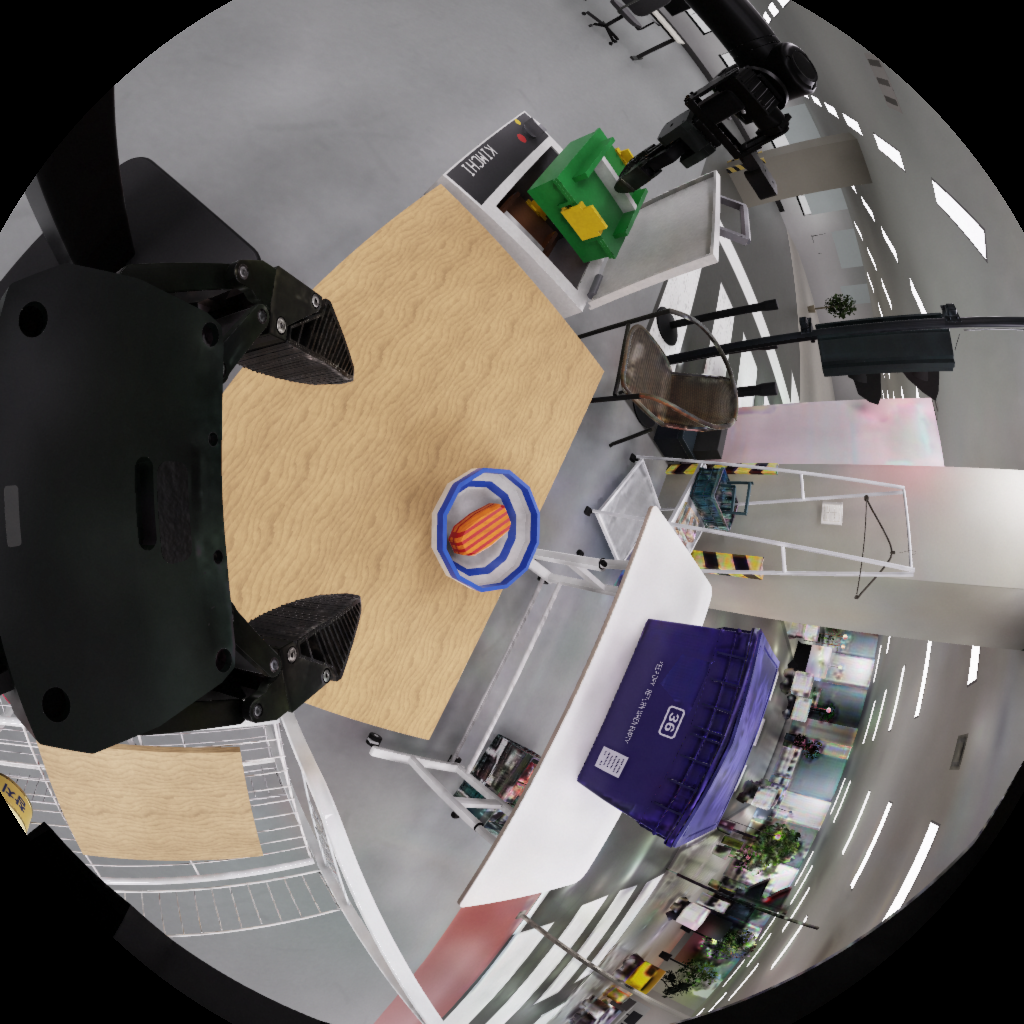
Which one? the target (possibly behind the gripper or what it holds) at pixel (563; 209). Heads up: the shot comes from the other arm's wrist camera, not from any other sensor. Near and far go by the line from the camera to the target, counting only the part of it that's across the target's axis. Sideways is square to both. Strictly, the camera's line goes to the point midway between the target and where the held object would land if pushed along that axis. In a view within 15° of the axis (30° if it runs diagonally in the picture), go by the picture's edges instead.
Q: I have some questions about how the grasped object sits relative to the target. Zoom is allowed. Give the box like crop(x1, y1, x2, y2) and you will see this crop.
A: crop(440, 90, 680, 330)
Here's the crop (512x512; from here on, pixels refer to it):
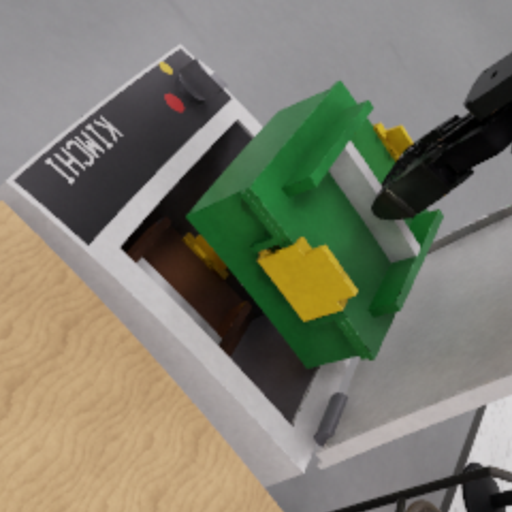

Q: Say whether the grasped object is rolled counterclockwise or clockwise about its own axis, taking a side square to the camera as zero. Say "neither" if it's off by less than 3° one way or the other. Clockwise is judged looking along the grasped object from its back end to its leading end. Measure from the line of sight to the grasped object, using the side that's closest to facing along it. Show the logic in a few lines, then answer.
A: Across its leading end, its midline runs from (235, 157) to (343, 300)
Square to the camera, that would run from (250, 148) to (331, 312)
So it's rolled about 20° counterclockwise
So: Counterclockwise

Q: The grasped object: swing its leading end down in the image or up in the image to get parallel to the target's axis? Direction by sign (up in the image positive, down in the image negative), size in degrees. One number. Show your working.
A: Leading end at (292, 230)
50 mm back along its center line: (346, 210)
If it were straight, that would be at (344, 203)
The difference has a component of 8.1 px down in the image
At about 1.32 px/mm, that's 8.1 / 1.32 = 6.1 mm
Its back end leans asin(6.1 / 50) = 7° that way, so its leading end points up in the image
So: -7

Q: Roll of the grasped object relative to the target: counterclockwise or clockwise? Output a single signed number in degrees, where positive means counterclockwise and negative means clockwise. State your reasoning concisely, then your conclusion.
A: Across its leading end, its midline runs from (235, 157) to (343, 300)
Matched to the target, that would run from (236, 156) to (342, 301)
So it's rolled about 1° counterclockwise
So: 1

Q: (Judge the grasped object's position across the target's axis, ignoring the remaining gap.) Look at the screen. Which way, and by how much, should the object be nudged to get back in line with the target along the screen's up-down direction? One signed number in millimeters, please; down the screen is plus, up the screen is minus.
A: +5.7 mm

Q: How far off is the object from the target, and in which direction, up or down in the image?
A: 5.7 mm up

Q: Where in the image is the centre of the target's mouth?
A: (264, 253)

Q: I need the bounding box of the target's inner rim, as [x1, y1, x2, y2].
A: [118, 118, 365, 427]

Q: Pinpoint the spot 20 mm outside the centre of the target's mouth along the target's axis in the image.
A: (283, 243)

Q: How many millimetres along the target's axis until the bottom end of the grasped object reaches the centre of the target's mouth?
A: 21.4 mm

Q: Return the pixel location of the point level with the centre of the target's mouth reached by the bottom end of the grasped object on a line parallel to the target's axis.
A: (272, 241)
